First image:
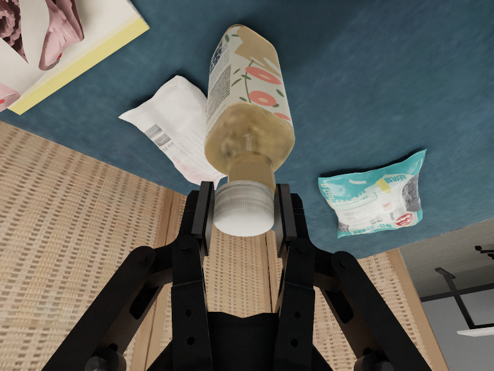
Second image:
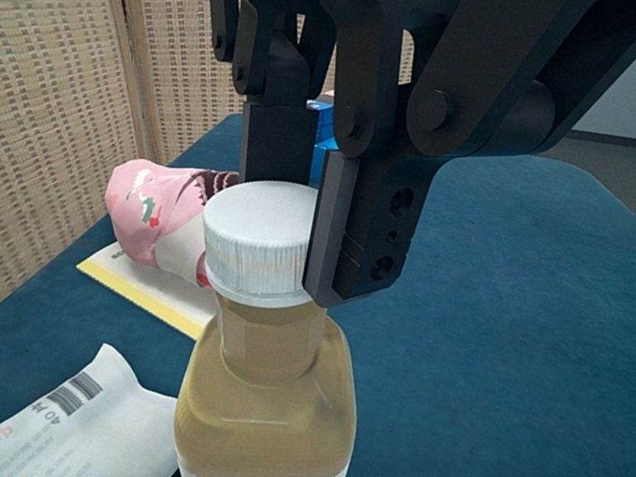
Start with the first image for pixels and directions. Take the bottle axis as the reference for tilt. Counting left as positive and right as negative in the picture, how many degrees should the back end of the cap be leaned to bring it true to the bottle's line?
-3.0°
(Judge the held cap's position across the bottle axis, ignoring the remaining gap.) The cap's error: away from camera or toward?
Toward the camera.
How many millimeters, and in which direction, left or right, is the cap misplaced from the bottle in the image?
5 mm, left
